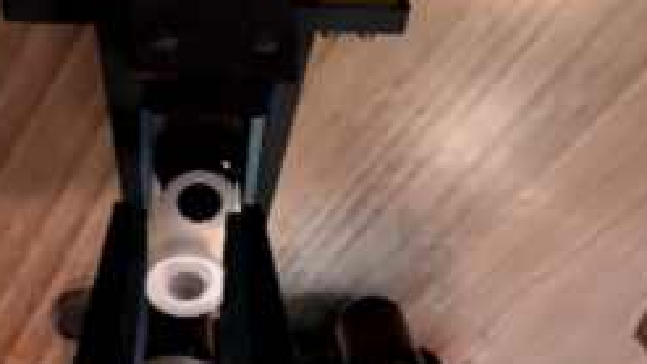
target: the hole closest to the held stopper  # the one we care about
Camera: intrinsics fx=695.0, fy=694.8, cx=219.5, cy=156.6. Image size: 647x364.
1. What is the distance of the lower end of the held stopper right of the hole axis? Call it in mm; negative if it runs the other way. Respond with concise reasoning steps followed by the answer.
Leading end at (186, 248), hole at (199, 202)
Gap along the axis ≈ 22.3 mm
Pushed straight in, it lands at (187, 194)
Its miss has a component of 12.2 px left
Scale that way ≈ 4.01 px/mm
Offset = 12.2 / 4.01 = 3.0 mm
Answer: -3.0

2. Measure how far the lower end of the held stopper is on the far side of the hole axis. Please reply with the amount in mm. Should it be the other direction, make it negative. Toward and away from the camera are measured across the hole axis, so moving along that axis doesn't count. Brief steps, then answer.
Leading end at (186, 248), hole at (199, 202)
Gap along the axis ≈ 22.3 mm
Pushed straight in, it lands at (187, 194)
Its miss has a component of 8.4 px closer to the camera
Scale that way ≈ 3.4 px/mm
Offset = 8.4 / 3.4 = 2.5 mm
Answer: -2.5

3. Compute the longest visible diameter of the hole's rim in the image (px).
44

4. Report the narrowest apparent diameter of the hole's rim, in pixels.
36

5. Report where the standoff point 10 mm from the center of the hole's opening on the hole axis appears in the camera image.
(199, 225)

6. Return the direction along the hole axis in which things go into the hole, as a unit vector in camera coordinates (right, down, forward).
[-0.04, -0.48, 0.88]

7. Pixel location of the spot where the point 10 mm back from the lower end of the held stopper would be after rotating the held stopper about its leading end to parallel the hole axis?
(186, 276)

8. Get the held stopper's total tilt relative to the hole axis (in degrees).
4
